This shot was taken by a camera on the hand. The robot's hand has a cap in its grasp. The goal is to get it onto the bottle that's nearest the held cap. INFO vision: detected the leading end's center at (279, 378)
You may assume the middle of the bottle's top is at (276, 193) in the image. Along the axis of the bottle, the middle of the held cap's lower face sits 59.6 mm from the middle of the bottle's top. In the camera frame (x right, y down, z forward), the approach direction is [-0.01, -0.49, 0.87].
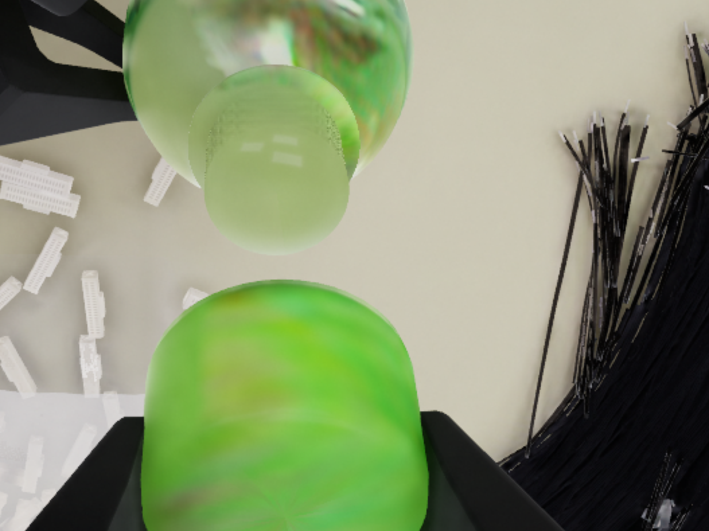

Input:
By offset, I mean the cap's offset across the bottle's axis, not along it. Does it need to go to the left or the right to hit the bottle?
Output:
right
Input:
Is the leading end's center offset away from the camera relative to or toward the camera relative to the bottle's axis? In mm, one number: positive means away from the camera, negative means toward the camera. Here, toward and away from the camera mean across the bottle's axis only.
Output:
-8.0
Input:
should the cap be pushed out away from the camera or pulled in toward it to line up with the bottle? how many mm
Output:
pushed out away from the camera, 8.0 mm
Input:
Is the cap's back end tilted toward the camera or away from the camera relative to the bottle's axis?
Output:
away
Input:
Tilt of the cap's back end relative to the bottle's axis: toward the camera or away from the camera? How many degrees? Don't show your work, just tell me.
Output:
7.0° away
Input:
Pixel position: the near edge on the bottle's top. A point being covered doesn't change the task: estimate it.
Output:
(274, 126)
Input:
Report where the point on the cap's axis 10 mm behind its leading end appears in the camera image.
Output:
(282, 446)
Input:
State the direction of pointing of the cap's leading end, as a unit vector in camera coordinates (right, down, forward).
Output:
[-0.02, -0.59, 0.80]
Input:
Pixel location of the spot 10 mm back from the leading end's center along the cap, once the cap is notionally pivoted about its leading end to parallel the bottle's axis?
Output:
(281, 437)
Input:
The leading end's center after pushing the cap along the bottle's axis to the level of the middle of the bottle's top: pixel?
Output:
(271, 150)
